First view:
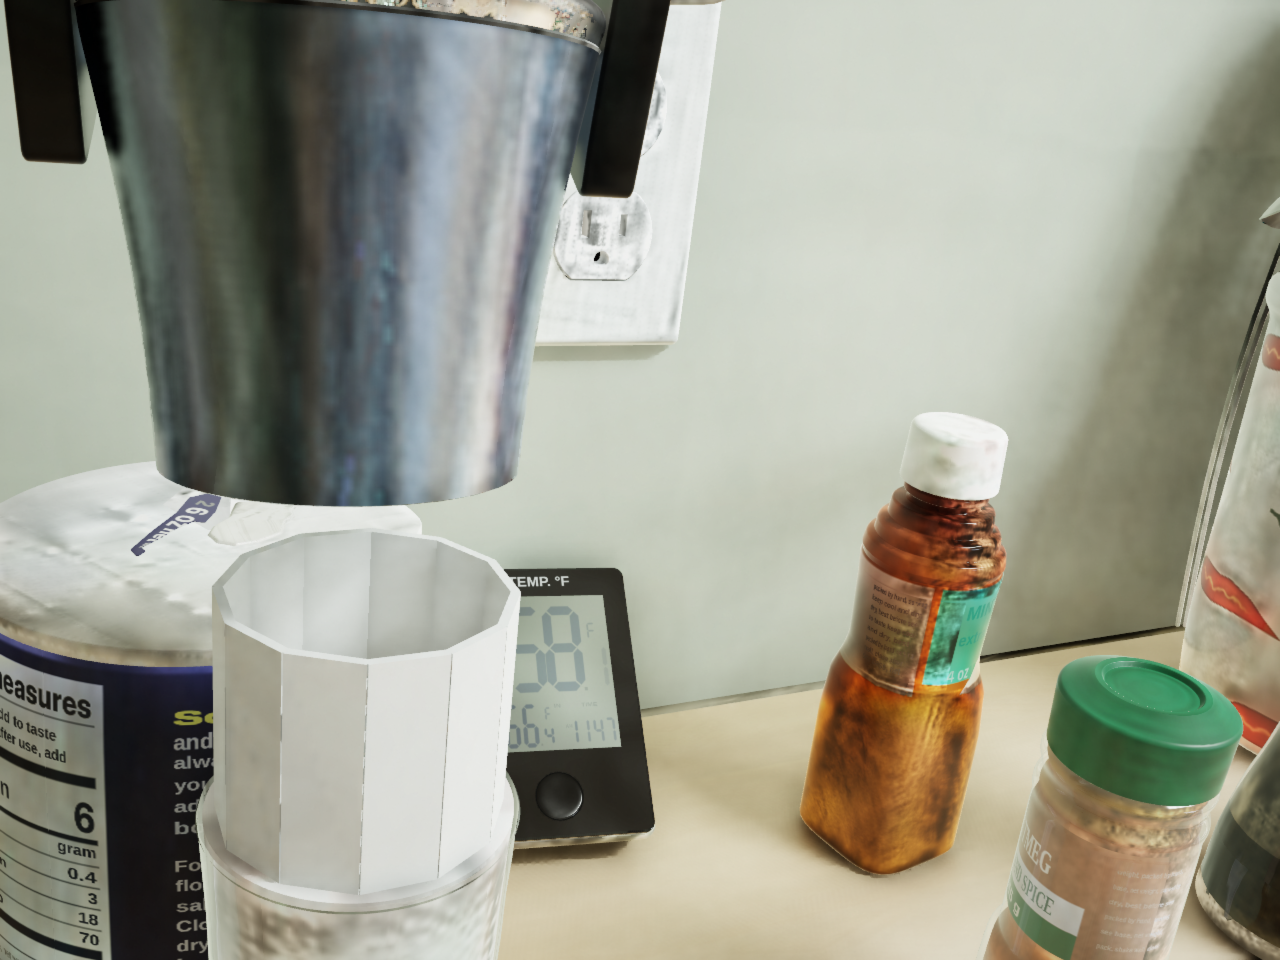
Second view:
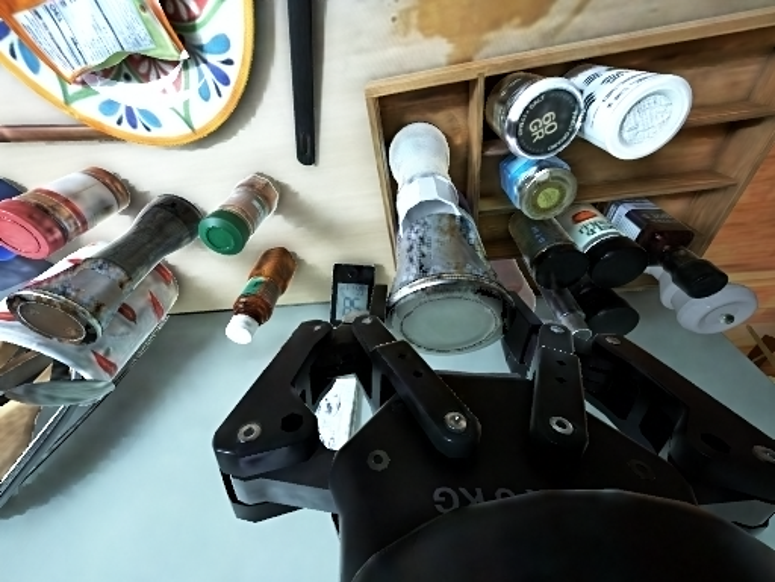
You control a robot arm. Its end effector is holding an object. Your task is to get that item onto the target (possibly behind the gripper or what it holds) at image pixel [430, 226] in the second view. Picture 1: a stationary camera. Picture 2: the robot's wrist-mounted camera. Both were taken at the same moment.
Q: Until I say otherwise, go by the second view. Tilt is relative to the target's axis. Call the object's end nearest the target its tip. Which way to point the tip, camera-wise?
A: Away from the camera.

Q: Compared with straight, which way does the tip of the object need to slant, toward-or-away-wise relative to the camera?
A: Away from the camera

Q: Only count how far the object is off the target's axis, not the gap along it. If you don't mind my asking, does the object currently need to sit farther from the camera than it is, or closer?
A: closer

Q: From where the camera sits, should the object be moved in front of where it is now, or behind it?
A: in front

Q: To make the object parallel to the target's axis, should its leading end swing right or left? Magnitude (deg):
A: 2.2° left

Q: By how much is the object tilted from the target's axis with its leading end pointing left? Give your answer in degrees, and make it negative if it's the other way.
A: -2.2

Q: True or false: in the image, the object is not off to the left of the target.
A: True
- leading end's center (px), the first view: (342,464)
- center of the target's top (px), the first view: (370,589)
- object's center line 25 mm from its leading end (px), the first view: (345,278)
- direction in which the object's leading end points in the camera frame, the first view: [-0.06, 0.97, 0.22]
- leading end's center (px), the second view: (438,244)
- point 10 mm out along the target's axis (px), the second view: (431,234)
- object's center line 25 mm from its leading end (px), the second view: (441,273)
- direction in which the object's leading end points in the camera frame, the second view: [0.04, -0.76, 0.65]
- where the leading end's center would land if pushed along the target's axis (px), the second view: (435,230)
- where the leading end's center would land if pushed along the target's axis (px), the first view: (339,581)

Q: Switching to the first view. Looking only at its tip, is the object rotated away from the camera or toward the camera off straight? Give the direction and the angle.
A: Toward the camera, 8.8°

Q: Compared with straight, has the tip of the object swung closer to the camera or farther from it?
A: closer
